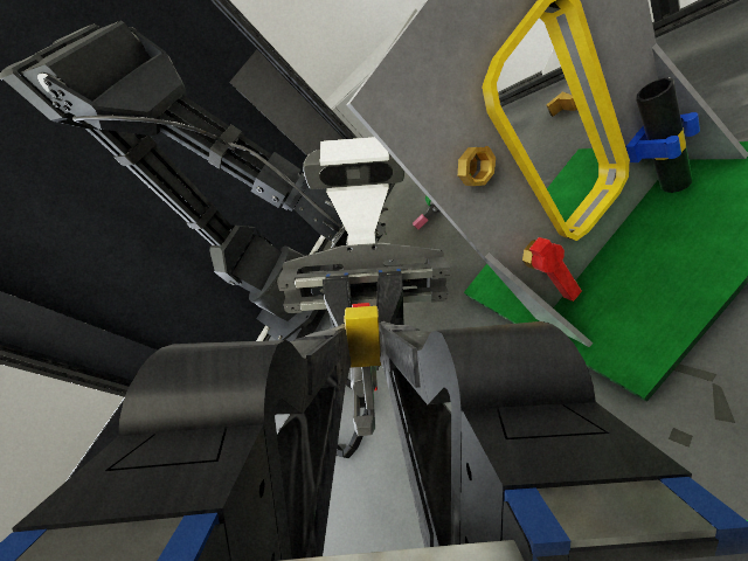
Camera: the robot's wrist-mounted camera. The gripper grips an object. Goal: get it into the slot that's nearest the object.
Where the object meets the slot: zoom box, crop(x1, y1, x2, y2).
crop(320, 340, 440, 460)
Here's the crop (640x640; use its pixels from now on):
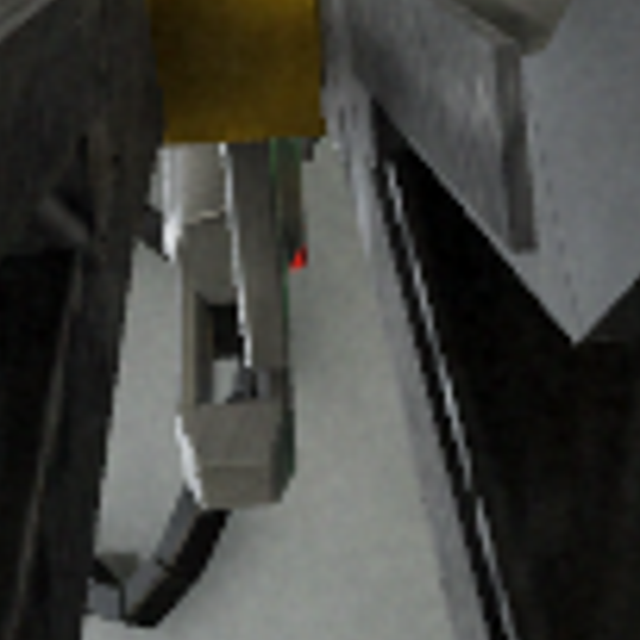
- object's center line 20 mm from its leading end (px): (251, 165)
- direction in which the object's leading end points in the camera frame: [0.06, 0.90, 0.43]
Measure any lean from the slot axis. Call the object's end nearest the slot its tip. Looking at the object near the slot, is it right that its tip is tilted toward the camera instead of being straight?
Yes
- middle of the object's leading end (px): (269, 353)
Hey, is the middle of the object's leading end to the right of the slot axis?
yes
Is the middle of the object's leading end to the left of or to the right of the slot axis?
right
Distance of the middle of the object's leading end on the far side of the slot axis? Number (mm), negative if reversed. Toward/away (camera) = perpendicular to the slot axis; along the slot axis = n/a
-2.1
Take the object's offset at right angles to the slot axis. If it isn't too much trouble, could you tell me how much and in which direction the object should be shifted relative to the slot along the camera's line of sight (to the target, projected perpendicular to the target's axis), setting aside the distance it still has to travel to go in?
2.1 mm away from the camera
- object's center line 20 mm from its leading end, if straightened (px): (249, 175)
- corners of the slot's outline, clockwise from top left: (204, 294), (258, 289), (261, 394), (203, 399)
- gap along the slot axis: 0.6 mm
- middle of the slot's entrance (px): (231, 342)
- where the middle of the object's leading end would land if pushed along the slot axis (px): (270, 358)
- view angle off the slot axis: 38.5°
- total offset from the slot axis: 3.6 mm
